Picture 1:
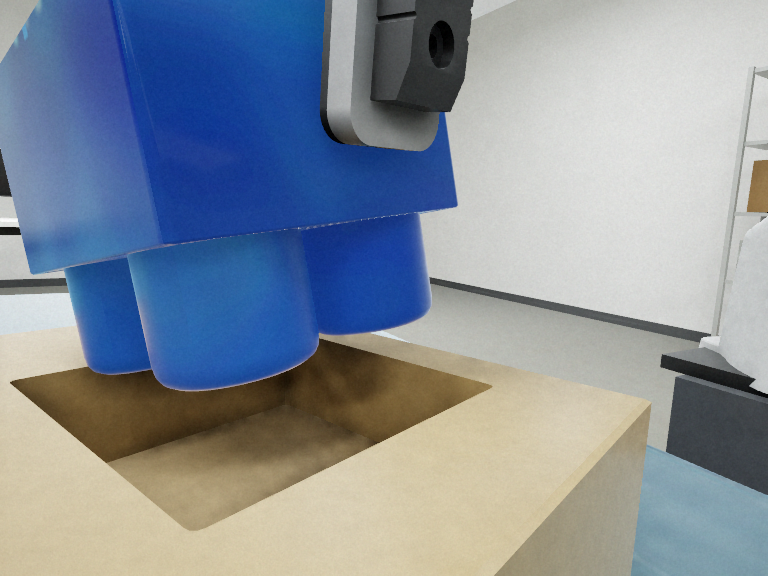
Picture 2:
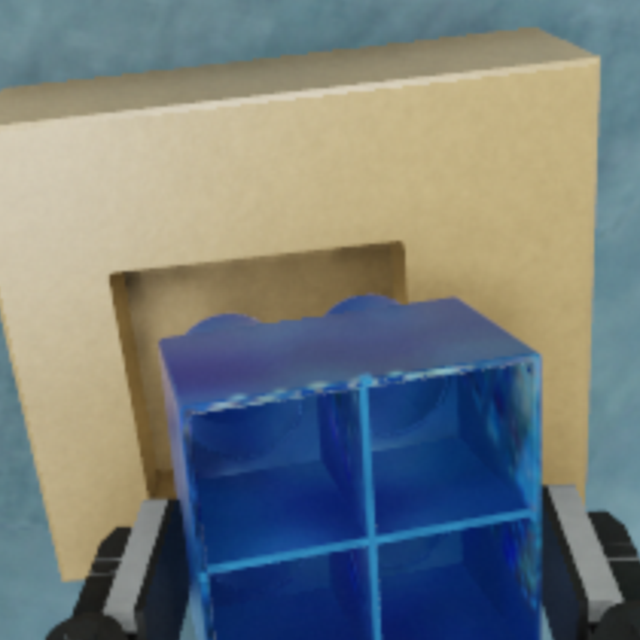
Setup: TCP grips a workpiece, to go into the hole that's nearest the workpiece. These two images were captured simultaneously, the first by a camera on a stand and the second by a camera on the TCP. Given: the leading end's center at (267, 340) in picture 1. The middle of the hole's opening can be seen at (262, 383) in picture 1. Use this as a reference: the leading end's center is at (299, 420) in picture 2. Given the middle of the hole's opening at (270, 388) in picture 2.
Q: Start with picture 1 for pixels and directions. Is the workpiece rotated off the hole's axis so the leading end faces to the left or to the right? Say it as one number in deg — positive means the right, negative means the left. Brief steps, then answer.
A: Leading end at (267, 340)
50 mm back along its center line: (222, 100)
If it were straight, that would be at (269, 95)
The difference has a component of 48.7 px to the left
At about 5.21 px/mm, that's 48.7 / 5.21 = 9.3 mm
Its rear end leans asin(9.3 / 50) = 11° that way, so its leading end points to the right
So: 11
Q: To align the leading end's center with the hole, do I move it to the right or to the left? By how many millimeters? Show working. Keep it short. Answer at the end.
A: Leading end at (267, 340), hole at (262, 383)
Gap along the axis ≈ 6.7 mm
Pushed straight in, it lands at (267, 370)
Its miss has a component of 4.8 px to the right
Scale that way ≈ 4.98 px/mm
Offset = 4.8 / 4.98 = 1.0 mm
So: 1.0 mm left
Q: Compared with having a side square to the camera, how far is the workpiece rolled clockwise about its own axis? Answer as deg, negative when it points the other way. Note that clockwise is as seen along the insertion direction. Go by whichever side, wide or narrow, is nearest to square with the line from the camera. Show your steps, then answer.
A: Across its leading end, its midline runs from (127, 385) to (361, 310)
Square to the camera, that would run from (121, 370) to (395, 314)
So it's rolled about 33° anticlockwise
So: -33
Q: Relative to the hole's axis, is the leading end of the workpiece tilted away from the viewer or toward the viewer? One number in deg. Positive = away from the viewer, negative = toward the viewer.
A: -4
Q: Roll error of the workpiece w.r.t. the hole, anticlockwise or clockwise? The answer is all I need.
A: Clockwise
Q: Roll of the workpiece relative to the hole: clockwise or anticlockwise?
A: Clockwise
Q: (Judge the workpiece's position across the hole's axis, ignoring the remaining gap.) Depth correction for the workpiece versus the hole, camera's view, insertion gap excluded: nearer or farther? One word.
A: nearer
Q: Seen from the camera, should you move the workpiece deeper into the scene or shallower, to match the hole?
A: Shallower
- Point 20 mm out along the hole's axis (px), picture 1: (263, 283)
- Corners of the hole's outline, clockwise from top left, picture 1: (7, 381), (287, 329), (495, 386), (191, 534)
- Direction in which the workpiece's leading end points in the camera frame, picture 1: [0.16, 0.98, 0.11]
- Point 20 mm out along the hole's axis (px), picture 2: (274, 431)
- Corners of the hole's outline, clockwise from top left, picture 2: (107, 273), (404, 240), (417, 492), (152, 520)
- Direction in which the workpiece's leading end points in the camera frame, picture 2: [-0.18, -0.28, 0.94]
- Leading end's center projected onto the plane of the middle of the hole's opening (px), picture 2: (297, 407)
